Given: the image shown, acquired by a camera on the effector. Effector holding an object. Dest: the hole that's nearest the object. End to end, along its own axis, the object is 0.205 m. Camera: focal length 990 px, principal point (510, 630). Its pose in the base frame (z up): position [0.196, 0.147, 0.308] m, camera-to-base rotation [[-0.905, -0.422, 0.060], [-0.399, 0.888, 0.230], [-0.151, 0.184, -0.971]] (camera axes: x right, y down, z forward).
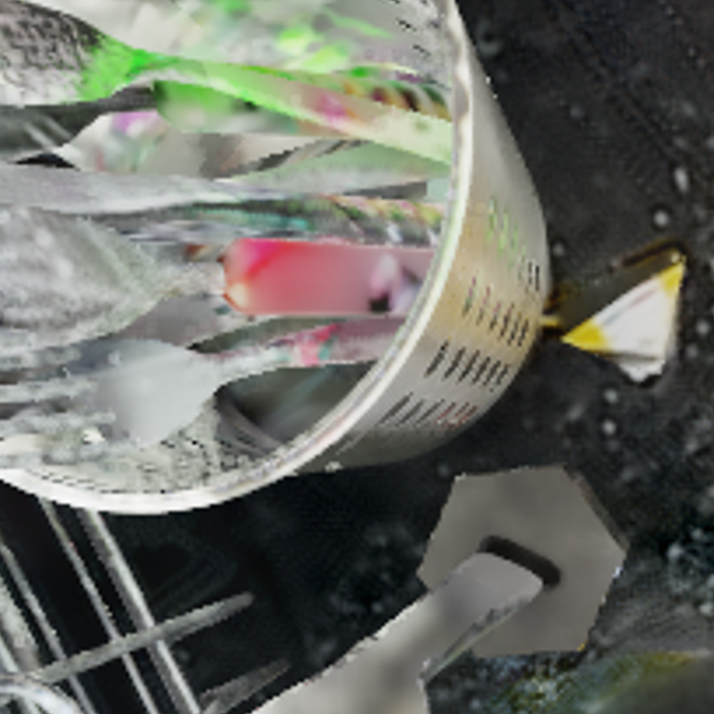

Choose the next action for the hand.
It's lined up and straight, so slide it straight in.
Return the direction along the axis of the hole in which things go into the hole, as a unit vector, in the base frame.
[0.00, 0.00, -1.00]
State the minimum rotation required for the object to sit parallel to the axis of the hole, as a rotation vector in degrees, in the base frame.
[1, 0, 0]
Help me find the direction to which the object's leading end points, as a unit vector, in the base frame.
[0.00, -0.01, -1.00]
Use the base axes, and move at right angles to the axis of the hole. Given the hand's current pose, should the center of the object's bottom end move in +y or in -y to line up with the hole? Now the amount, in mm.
1.7 mm +y
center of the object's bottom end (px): (513, 567)
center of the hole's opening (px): (518, 564)
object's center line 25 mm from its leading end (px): (495, 583)
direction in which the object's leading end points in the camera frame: [0.16, -0.20, 0.97]
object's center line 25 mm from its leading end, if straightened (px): (496, 581)
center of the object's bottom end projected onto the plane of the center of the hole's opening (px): (523, 559)
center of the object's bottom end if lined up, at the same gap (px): (508, 573)
